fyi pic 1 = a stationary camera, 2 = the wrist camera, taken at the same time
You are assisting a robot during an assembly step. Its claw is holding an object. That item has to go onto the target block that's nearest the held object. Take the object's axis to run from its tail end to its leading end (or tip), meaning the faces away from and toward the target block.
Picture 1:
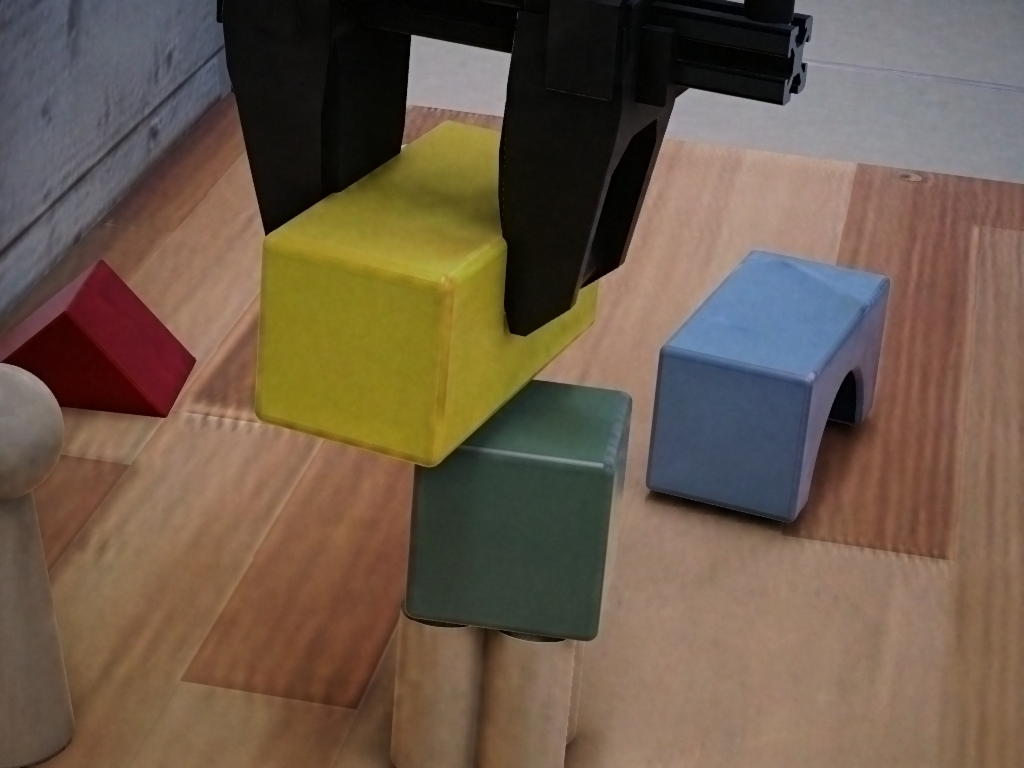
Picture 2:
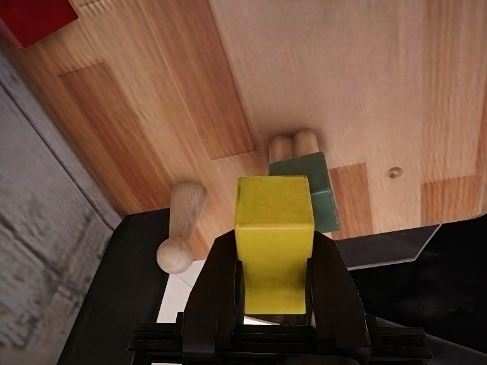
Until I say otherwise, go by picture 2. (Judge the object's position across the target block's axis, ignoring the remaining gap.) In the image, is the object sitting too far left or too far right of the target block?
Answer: Left
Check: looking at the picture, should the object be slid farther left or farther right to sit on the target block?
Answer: Farther right
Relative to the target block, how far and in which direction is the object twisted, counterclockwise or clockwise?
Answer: It's twisted 14.8° clockwise.
